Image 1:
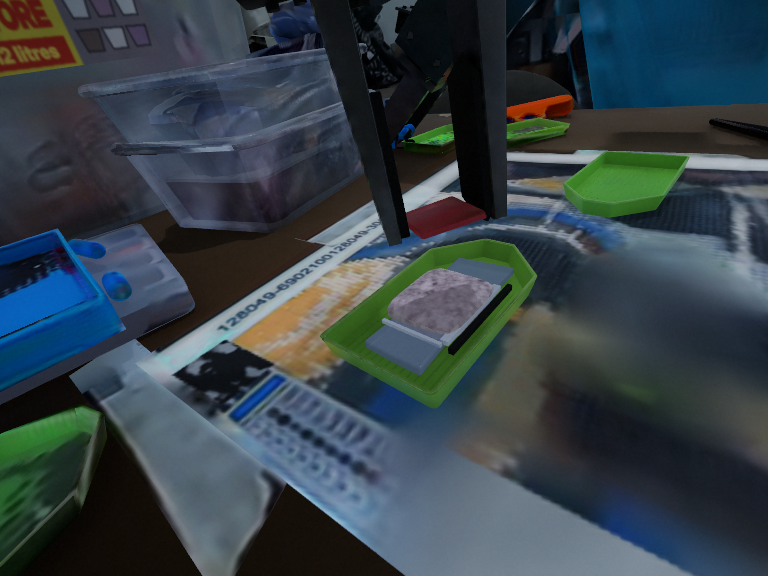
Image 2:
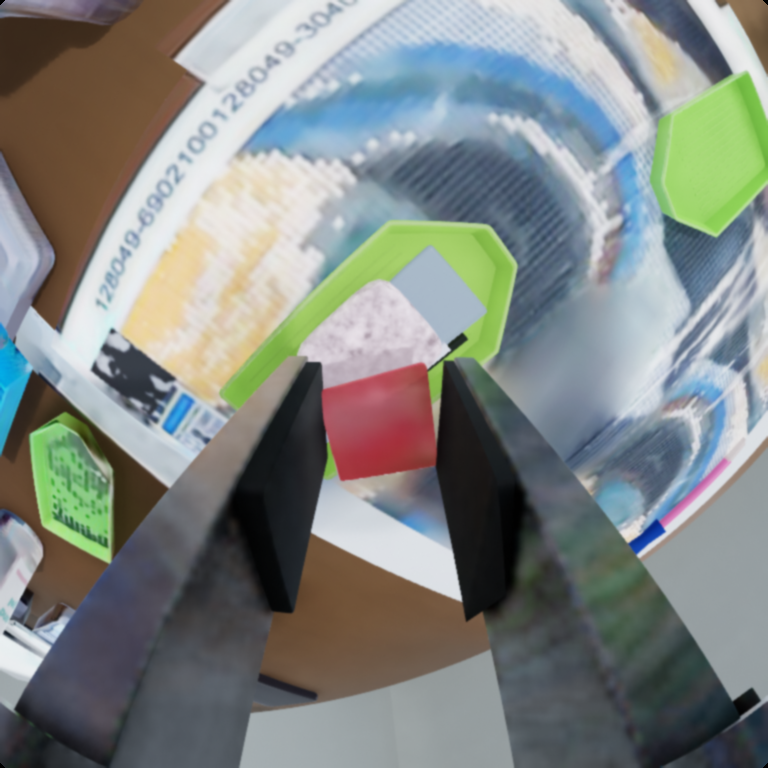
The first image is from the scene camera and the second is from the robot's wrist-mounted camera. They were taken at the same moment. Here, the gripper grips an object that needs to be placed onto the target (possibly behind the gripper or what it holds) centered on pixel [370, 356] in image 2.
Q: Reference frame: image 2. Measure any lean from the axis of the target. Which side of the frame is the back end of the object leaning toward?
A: Left

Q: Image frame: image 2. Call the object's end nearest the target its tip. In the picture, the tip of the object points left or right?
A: right

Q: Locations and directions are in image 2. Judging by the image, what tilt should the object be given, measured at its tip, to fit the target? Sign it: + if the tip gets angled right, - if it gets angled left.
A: -4°

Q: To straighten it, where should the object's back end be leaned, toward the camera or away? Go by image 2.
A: It should be leaned away from the camera.

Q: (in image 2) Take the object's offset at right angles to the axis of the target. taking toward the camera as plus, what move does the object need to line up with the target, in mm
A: +2.2 mm

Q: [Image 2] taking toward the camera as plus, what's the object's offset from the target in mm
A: -2.2 mm

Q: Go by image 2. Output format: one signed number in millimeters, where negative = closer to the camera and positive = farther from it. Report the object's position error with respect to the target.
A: 2.2
